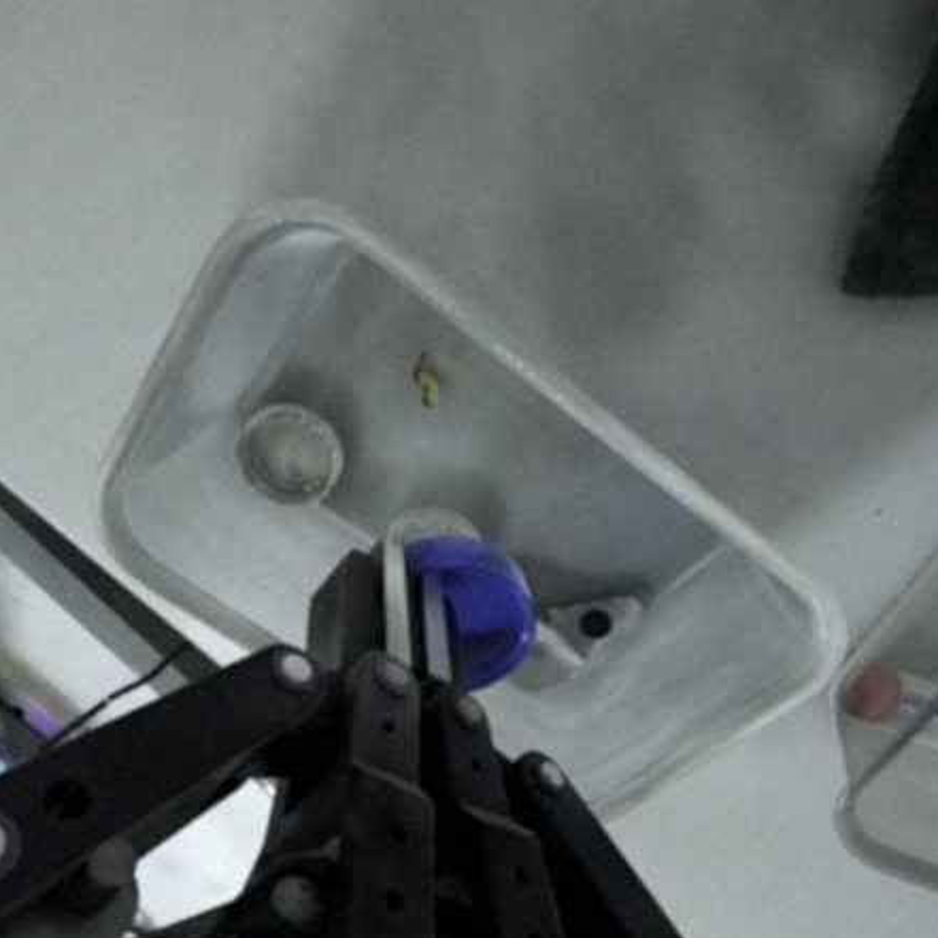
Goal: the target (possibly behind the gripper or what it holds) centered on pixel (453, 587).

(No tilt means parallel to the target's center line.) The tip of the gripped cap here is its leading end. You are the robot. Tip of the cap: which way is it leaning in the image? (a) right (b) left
b

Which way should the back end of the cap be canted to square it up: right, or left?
It should be canted left.

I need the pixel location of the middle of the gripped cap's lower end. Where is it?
(443, 602)

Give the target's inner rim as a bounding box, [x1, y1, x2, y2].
[76, 170, 874, 843]

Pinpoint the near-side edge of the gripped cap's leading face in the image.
(460, 535)

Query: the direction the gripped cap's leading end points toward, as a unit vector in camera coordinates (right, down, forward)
[-0.07, -0.58, 0.81]

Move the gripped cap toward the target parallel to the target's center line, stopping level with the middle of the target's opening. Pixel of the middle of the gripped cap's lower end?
(448, 583)

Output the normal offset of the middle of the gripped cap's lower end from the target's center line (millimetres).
2 mm
